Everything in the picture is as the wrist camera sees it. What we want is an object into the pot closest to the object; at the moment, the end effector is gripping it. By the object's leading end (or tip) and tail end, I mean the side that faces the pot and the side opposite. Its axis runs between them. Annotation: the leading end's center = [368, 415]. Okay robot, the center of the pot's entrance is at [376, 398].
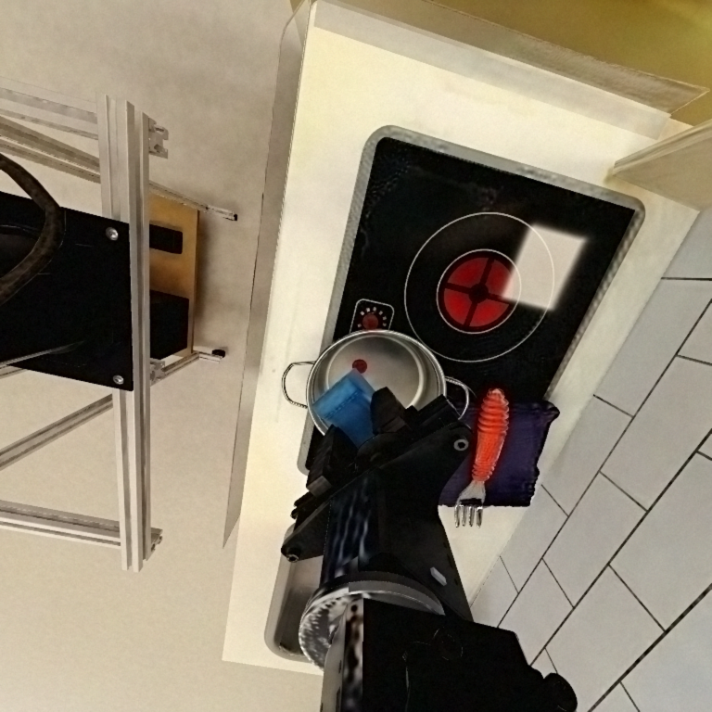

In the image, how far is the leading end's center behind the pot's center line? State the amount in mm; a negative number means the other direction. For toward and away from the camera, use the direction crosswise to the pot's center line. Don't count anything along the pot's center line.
5.9
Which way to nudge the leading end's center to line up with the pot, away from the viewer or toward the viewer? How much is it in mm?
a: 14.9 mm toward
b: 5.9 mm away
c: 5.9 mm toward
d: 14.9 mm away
c
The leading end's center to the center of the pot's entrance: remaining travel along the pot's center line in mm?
12.4 mm
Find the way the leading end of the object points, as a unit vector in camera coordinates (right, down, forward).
[0.16, -0.14, 0.98]
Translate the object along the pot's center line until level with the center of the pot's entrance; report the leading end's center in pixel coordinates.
[368, 406]
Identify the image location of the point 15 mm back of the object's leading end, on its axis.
[365, 423]
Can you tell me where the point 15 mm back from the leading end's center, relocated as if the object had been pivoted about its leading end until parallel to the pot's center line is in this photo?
[369, 427]
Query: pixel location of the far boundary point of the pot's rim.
[381, 453]
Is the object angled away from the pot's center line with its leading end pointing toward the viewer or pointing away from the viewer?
Away
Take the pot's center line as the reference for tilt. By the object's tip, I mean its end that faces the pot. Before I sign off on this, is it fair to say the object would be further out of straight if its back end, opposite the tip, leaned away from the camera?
No
